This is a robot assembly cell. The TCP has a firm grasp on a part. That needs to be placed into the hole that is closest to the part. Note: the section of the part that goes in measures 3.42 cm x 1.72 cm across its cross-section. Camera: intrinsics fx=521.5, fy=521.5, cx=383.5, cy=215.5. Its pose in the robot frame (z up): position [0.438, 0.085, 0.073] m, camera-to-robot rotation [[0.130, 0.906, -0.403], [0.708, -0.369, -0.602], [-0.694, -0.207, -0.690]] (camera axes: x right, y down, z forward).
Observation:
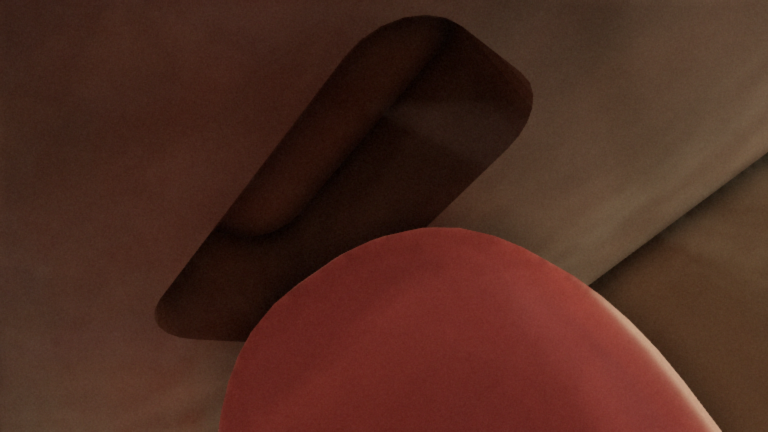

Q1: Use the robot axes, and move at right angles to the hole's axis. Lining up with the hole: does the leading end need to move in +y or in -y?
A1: +y

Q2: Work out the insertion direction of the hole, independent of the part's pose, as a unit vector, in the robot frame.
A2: [-0.94, -0.33, 0.00]

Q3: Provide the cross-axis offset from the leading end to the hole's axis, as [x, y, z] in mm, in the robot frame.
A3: [-1.3, 3.6, 4.8]

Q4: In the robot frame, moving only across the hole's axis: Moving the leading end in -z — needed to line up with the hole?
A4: no

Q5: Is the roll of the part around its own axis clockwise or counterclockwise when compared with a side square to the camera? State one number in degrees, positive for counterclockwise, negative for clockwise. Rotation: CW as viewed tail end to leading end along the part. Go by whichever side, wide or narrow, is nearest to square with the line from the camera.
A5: 28

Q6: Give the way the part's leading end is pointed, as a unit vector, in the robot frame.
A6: [-0.96, -0.24, 0.12]

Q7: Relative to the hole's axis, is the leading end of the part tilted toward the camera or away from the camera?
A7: toward

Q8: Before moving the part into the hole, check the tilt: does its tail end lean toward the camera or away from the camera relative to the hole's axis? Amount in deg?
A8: away, 9°

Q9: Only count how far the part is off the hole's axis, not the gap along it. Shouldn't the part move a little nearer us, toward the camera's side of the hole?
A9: Yes

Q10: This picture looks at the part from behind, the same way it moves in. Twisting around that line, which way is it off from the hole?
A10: Clockwise.
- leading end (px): (360, 278)
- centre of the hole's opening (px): (337, 222)
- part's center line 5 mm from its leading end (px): (382, 330)
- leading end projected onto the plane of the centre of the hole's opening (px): (353, 260)
